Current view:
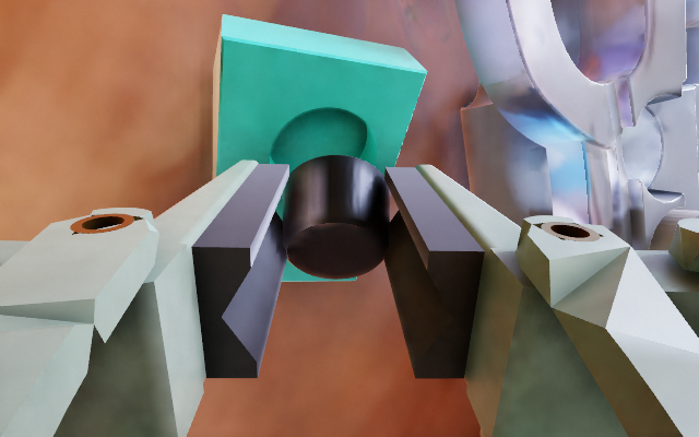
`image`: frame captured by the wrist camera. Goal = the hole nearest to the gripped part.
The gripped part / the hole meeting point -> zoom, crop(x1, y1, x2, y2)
crop(190, 50, 410, 270)
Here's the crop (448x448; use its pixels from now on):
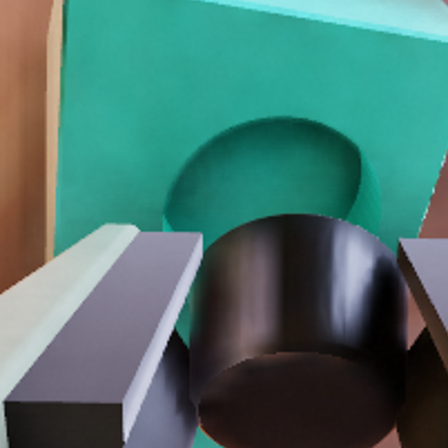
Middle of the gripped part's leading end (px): (299, 294)
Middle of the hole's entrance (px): (274, 220)
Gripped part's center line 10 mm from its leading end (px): (298, 352)
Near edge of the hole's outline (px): (241, 122)
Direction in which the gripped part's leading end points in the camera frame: [-0.02, -0.76, 0.65]
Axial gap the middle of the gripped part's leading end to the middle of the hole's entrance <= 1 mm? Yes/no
No
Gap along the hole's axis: 15.6 mm
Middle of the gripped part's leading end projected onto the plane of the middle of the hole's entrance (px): (278, 232)
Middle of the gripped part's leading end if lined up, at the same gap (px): (295, 282)
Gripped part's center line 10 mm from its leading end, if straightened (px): (315, 342)
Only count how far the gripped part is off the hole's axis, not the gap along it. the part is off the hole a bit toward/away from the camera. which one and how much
away, 2.1 mm
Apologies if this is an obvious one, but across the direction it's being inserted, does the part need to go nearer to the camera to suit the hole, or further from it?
nearer
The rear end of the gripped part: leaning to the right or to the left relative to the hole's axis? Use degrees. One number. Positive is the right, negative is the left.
-14
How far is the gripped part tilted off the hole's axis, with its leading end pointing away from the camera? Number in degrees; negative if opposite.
-6
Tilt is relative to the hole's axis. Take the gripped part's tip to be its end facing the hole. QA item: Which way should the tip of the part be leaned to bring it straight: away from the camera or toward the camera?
The tip should be leaned 6° away from the camera.
